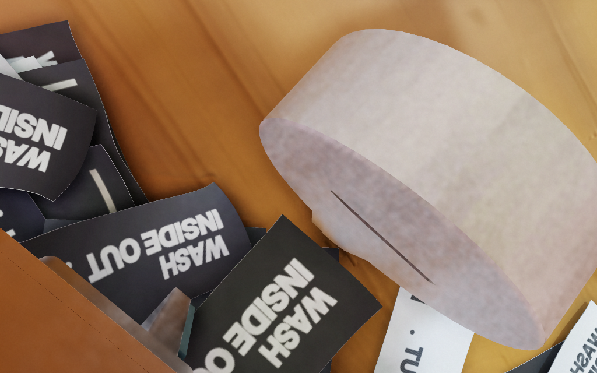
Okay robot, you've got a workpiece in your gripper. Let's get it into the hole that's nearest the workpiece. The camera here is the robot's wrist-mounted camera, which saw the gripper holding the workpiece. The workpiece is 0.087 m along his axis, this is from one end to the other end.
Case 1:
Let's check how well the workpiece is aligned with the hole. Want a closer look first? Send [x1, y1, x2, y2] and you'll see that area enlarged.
[180, 23, 530, 373]
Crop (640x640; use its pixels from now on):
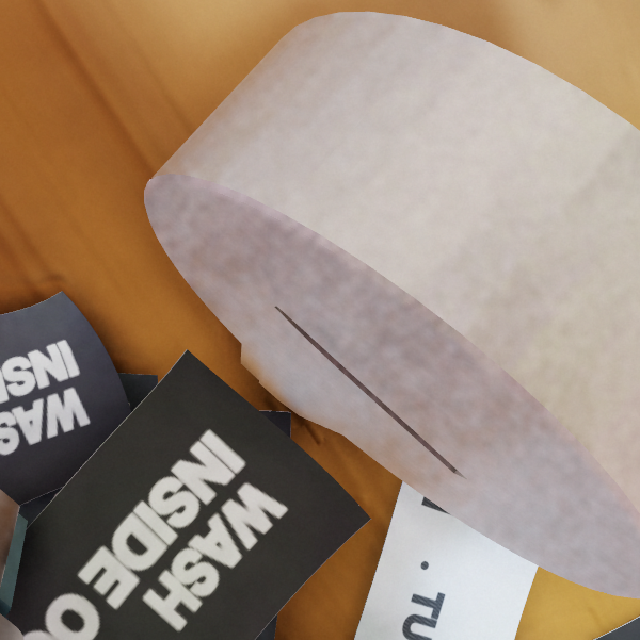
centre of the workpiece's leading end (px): (282, 430)
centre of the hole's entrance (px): (369, 393)
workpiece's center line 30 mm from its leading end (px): (155, 576)
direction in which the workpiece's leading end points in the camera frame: [0.66, -0.74, 0.12]
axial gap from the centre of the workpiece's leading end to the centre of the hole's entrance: 0.0131 m
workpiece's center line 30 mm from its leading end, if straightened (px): (157, 580)
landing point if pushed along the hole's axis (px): (333, 368)
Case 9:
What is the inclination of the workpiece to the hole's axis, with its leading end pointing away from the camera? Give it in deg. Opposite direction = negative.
-4
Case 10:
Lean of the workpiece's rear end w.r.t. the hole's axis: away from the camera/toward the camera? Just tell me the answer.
away
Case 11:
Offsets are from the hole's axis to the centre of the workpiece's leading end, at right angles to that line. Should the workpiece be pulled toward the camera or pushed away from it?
pulled
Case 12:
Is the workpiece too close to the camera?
No.
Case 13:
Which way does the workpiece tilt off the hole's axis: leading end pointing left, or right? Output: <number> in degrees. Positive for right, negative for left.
1
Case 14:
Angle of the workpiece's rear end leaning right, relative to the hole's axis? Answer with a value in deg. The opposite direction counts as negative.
-1
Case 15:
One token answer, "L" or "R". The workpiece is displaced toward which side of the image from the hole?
L
